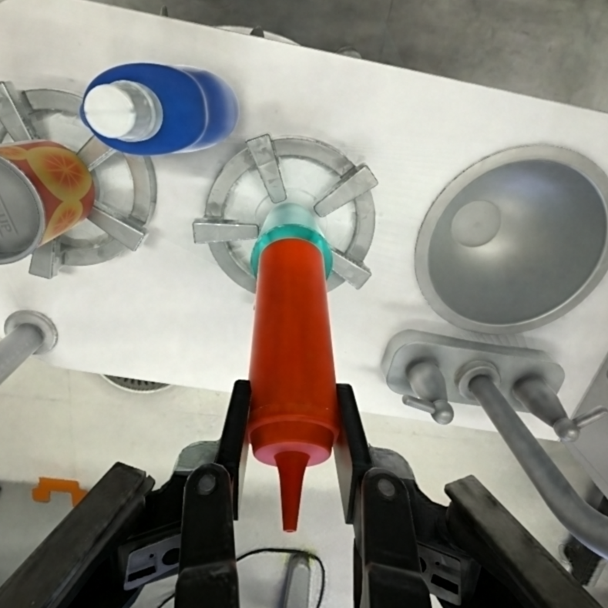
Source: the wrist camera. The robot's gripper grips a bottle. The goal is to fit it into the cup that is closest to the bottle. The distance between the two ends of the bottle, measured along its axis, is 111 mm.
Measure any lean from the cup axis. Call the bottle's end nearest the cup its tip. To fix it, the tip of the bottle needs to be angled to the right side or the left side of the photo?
It needs to be angled to the left side.
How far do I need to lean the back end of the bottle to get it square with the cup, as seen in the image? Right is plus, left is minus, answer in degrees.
1.7°
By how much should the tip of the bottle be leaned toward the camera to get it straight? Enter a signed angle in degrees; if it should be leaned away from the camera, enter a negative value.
-22.1°
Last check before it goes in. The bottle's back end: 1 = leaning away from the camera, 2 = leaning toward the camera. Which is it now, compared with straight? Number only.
1
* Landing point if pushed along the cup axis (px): (290, 252)
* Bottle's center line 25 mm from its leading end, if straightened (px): (292, 283)
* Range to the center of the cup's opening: 20.5 cm
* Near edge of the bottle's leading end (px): (289, 237)
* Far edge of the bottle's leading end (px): (292, 282)
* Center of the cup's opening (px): (291, 262)
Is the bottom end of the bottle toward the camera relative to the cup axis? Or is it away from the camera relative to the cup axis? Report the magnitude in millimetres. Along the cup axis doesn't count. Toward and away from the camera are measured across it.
Toward, 6.7 mm
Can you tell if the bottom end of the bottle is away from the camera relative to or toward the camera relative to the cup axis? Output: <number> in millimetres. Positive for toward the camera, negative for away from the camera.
6.7
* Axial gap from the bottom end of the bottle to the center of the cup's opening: 12.5 mm
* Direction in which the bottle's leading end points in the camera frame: [0.00, -0.64, 0.76]
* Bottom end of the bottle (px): (291, 261)
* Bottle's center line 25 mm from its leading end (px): (291, 298)
